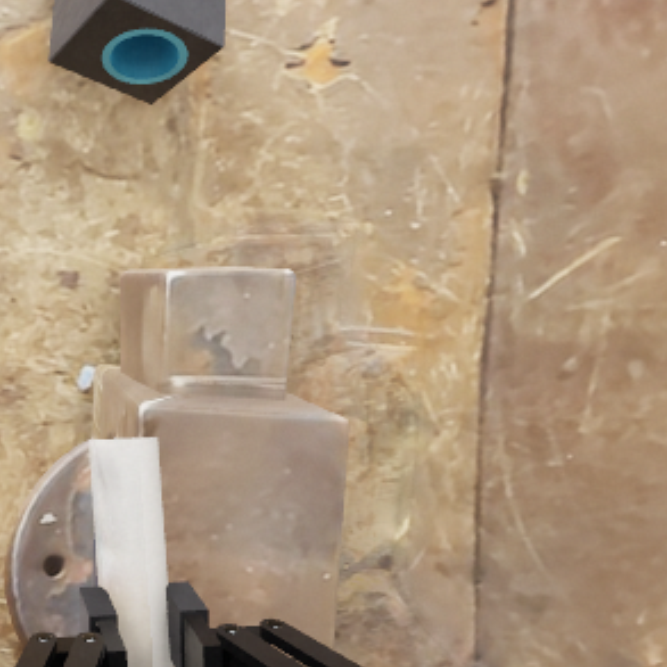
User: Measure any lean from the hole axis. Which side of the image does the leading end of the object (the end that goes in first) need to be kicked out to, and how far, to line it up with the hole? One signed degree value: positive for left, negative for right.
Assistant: -7°
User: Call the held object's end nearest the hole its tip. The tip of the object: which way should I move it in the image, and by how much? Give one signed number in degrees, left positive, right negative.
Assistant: -7°
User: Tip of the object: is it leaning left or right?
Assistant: Left.
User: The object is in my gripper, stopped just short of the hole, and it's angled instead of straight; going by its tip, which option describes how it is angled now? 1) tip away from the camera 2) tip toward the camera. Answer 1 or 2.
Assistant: 2
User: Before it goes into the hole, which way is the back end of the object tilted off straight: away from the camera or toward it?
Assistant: The back end is tilted 12° away from the camera.
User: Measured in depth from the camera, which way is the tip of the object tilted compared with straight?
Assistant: Toward the camera
